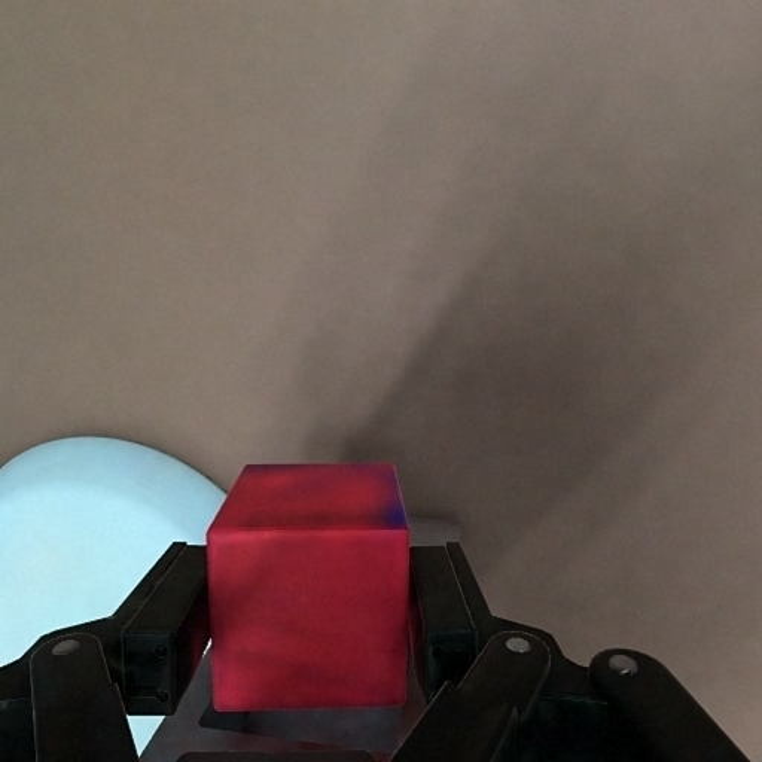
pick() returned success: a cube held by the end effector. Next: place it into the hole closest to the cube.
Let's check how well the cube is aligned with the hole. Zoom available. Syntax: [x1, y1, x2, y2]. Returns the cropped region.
[150, 392, 520, 762]
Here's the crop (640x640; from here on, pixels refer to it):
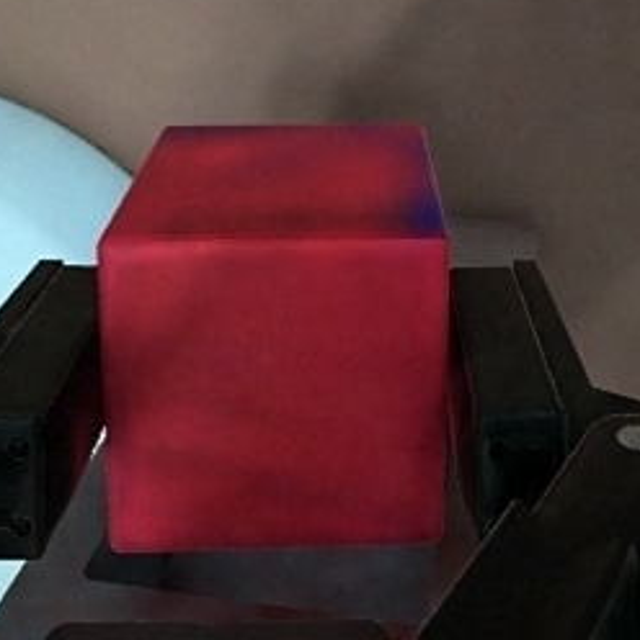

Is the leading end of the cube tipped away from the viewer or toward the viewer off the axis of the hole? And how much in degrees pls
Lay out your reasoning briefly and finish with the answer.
Leading end at [288, 444]
30 mm back along its center line: [286, 282]
If it were straight, that would be at [282, 290]
The difference has a component of 7.8 px away from the viewer
At about 3.32 px/mm, that's 7.8 / 3.32 = 2.3 mm
Its rear end leans asin(2.3 / 30) = 4° that way, so its leading end points toward the viewer
=> 4 deg toward

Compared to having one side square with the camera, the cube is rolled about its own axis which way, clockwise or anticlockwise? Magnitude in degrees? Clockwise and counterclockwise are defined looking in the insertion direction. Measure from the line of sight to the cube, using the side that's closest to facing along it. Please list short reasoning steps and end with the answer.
Across its leading end, its midline runs from [143, 447] to [430, 441]
Square to the camera, that would run from [142, 454] to [429, 435]
So it's rolled about 4° clockwise
=> 4 deg clockwise

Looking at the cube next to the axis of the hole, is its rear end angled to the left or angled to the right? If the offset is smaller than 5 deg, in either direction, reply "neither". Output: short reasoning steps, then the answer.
Leading end at [288, 444]
30 mm back along its center line: [286, 282]
If it were straight, that would be at [282, 290]
The difference has a component of 4.9 px to the right
At about 6.12 px/mm, that's 4.9 / 6.12 = 0.8 mm
Its rear end leans asin(0.8 / 30) = 2° that way, so its leading end points to the left
=> neither

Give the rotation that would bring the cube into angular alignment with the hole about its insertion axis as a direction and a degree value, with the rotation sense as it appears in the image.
clockwise 12 deg

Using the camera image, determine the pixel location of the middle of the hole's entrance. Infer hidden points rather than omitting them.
[294, 467]

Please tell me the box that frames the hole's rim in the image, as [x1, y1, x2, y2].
[78, 357, 461, 626]

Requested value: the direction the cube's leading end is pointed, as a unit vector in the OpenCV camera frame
[-0.01, 0.98, 0.17]

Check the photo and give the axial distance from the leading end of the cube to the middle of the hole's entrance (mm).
4.9

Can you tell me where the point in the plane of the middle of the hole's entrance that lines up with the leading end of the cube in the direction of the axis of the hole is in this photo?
[289, 468]
